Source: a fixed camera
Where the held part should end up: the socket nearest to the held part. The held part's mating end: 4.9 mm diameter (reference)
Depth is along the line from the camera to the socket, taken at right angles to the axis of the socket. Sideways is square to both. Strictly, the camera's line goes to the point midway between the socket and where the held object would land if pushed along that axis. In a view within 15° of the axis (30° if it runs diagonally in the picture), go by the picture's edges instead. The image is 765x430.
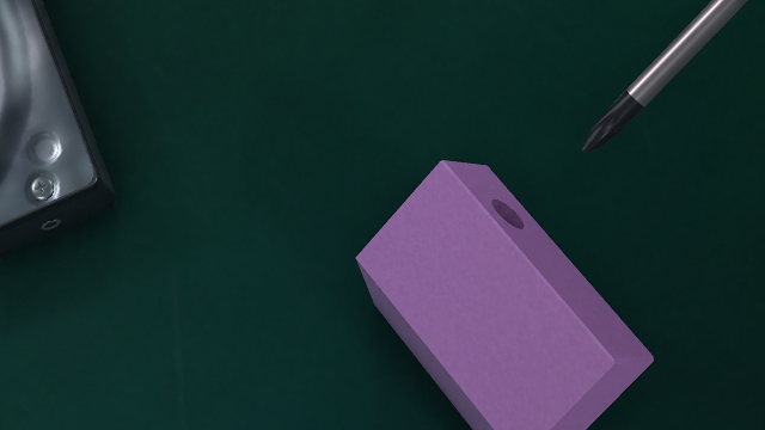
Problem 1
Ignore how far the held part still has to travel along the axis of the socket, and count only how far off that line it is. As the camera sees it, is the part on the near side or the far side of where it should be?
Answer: the near side
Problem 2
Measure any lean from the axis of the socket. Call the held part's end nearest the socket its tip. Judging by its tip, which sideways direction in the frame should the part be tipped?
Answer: Right
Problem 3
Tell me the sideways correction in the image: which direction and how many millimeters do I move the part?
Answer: Left, 2.7 mm
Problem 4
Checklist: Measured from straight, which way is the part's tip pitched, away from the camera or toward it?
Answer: The tip is pitched 7° toward the camera.
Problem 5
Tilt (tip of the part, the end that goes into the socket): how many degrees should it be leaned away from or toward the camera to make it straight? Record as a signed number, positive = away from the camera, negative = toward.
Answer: 7°
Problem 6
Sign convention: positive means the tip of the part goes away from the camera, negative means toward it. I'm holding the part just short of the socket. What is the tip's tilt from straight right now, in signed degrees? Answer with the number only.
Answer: -7
